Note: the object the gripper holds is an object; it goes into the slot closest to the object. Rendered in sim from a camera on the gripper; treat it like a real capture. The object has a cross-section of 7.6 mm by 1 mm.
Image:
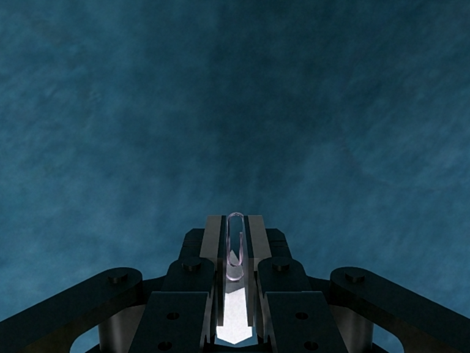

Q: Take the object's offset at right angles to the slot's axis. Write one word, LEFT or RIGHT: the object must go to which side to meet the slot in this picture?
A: LEFT
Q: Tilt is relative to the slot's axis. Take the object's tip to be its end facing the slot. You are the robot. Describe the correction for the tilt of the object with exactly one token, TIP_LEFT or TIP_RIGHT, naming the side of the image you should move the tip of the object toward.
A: TIP_RIGHT
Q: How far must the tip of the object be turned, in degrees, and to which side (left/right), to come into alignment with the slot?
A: 5.4 degrees, right
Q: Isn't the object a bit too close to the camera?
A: Yes
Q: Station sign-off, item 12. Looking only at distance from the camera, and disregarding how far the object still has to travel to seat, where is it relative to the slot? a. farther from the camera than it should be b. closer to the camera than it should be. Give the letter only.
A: b
